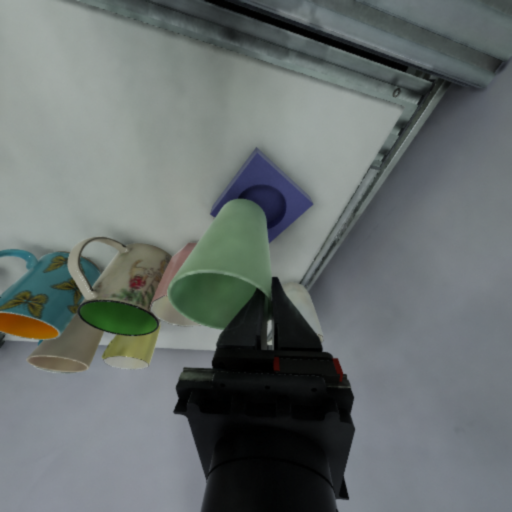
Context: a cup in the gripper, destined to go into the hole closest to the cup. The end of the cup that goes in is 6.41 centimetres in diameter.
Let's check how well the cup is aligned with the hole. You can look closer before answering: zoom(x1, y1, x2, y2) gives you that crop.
zoom(170, 160, 370, 360)
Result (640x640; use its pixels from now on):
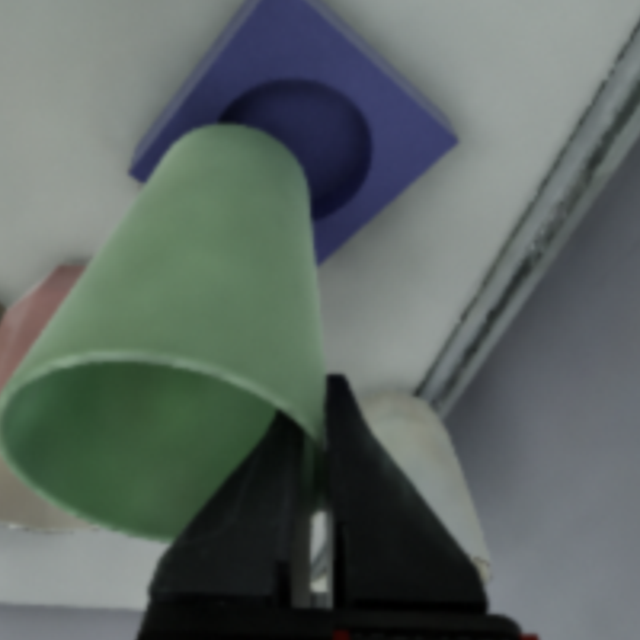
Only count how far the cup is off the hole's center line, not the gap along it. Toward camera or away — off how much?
6.8 mm away from the camera.
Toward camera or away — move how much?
6.8 mm toward the camera.
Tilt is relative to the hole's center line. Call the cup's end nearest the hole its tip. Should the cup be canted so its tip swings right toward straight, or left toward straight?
Left
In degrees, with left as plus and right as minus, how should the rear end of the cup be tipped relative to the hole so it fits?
-7°
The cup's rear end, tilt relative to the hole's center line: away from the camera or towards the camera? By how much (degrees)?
0 degrees
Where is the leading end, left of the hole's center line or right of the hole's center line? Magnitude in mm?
23.6 mm left
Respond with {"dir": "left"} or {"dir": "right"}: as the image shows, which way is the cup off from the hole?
{"dir": "left"}
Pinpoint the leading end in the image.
(234, 190)
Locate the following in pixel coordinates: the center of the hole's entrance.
(290, 158)
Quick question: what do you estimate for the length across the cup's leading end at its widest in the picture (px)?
149
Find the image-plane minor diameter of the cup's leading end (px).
123
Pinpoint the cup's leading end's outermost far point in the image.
(238, 248)
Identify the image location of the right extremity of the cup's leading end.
(307, 193)
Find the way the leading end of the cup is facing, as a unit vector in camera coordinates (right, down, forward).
[0.10, -0.69, 0.72]
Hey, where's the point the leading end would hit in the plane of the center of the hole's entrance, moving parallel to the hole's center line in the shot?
(234, 174)
